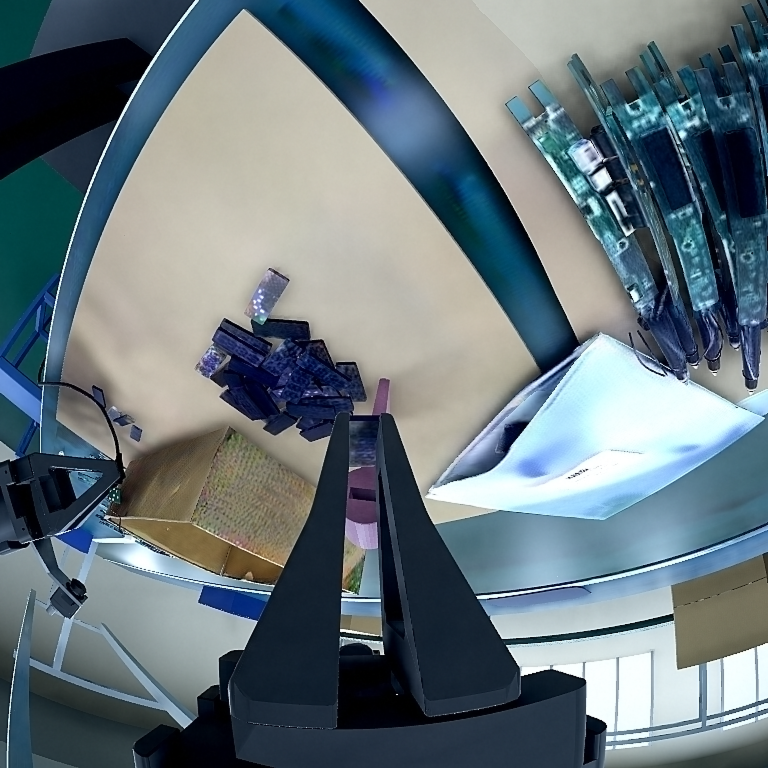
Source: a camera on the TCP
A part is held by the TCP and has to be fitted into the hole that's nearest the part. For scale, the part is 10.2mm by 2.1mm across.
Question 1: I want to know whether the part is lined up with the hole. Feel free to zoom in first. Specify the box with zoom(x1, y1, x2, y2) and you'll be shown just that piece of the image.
zoom(290, 390, 410, 510)
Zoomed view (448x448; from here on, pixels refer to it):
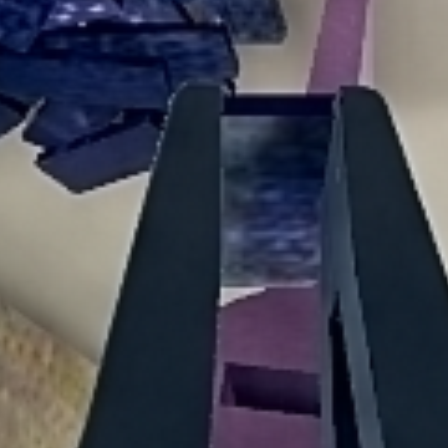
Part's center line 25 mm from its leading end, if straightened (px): (240, 124)
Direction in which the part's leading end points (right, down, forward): [-0.10, 0.65, 0.75]

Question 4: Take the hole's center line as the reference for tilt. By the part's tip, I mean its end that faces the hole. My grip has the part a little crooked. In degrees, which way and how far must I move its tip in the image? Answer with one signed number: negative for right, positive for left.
-6°
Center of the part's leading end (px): (261, 277)
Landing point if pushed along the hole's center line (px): (275, 377)

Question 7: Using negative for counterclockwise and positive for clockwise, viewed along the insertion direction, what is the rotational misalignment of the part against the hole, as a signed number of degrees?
-12°

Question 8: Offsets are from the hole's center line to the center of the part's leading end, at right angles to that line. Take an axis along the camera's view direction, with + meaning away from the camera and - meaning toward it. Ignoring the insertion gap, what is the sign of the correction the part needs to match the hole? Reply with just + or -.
-

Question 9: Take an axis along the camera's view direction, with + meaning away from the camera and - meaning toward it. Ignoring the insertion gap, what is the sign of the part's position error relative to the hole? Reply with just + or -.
+
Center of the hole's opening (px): (282, 390)
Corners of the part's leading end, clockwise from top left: (206, 268), (315, 266), (316, 286), (207, 288)
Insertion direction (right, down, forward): [0.01, 0.66, 0.75]

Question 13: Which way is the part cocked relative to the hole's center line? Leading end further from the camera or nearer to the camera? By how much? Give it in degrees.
Further, 1°
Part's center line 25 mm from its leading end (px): (275, 125)
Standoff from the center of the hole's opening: 22.3 mm
